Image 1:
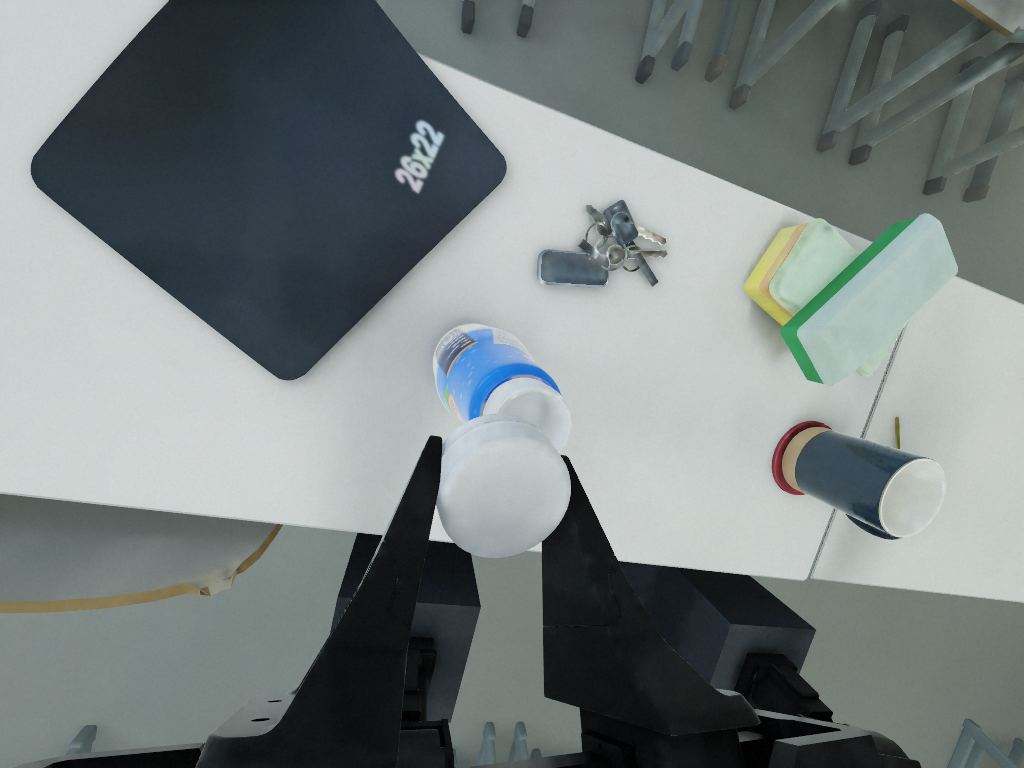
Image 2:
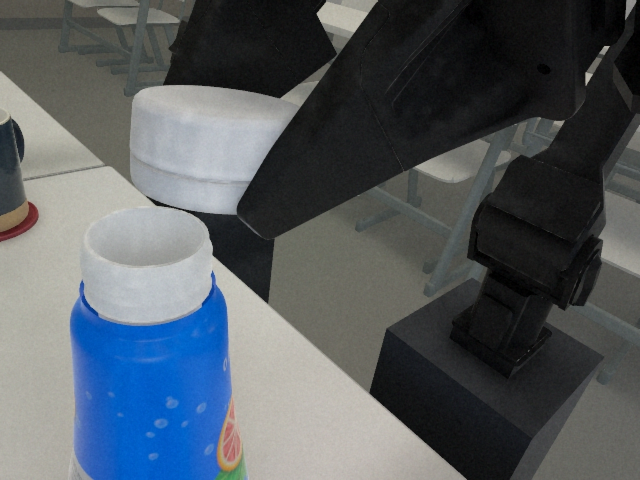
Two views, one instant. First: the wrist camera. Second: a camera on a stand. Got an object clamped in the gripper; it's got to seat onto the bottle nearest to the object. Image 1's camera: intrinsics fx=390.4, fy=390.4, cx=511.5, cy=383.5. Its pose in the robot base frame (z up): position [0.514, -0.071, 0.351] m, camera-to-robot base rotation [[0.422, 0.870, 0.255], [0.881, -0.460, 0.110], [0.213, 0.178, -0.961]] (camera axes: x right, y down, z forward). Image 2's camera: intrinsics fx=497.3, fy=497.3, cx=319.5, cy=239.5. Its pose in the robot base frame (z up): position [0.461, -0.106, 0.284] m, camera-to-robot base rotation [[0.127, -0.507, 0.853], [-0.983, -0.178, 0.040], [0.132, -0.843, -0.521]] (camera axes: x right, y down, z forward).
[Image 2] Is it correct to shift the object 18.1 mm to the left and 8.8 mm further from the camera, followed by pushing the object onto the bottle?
Not yet. Tilt the object's back end 2 degrees to the left and 7 degrees nearer to the camera, pivoting on its leading end. Then make that move, and slide it straight on.
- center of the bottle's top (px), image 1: (532, 428)
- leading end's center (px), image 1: (493, 468)
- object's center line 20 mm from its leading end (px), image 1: (509, 502)
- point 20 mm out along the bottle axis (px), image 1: (548, 444)
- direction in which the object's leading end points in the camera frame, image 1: [-0.27, -0.29, 0.92]
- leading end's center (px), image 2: (219, 184)
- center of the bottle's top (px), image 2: (147, 234)
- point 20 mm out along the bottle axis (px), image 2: (143, 166)
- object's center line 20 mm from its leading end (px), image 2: (225, 101)
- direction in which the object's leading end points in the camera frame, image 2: [-0.14, 0.90, 0.41]
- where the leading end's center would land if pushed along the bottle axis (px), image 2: (217, 251)
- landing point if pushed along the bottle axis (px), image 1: (484, 448)
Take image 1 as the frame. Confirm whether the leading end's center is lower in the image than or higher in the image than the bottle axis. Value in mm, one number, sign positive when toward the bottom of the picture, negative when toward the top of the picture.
+7.1
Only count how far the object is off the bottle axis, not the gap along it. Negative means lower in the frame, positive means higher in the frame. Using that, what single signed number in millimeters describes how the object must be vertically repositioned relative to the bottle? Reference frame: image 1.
+7.1 mm
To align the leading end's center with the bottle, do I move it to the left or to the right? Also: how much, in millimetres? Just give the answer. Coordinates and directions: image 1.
right, 18.9 mm
